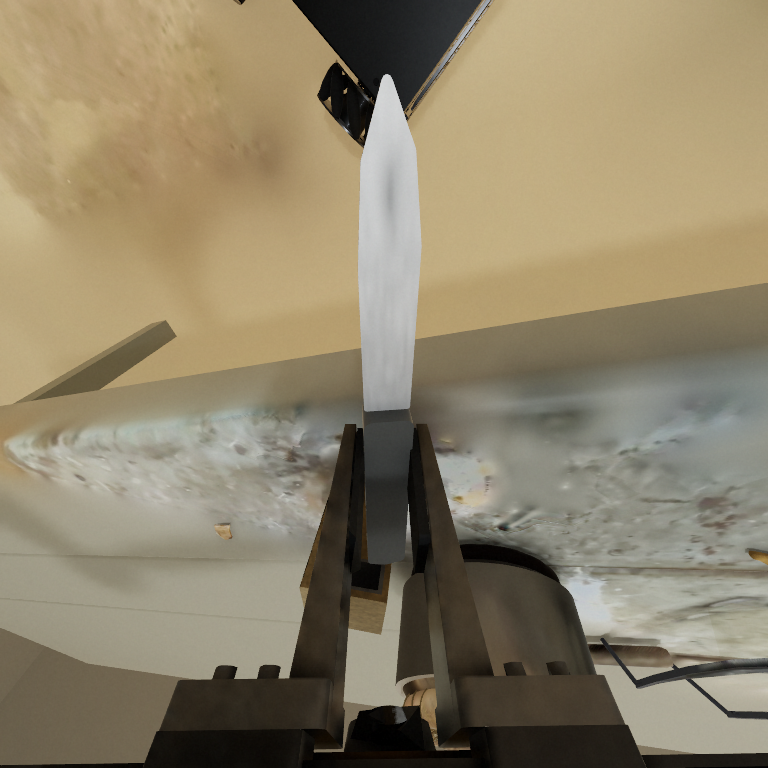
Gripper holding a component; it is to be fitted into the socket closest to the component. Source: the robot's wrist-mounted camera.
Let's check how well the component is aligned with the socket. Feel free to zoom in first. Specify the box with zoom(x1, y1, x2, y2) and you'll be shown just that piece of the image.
zoom(310, 490, 450, 630)
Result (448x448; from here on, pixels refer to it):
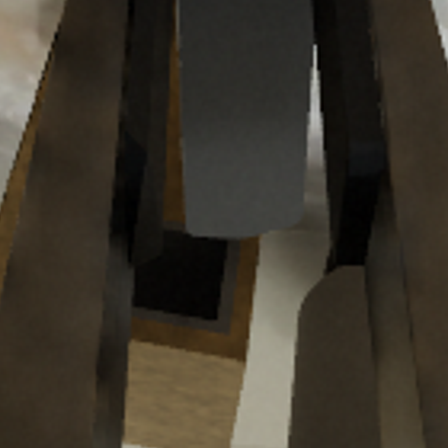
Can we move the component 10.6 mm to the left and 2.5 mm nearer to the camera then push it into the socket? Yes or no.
No. Swing the component's tail end 4° to the right, pivoting on its leading end. Roll it 14° clockwise, as seen from its tail end. Then make that move, and push it straight in.
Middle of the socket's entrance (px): [168, 270]
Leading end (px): [240, 198]
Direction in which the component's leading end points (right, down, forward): [0.00, 0.80, 0.60]
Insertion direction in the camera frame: [-0.07, 0.80, 0.60]
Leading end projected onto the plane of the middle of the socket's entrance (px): [231, 261]
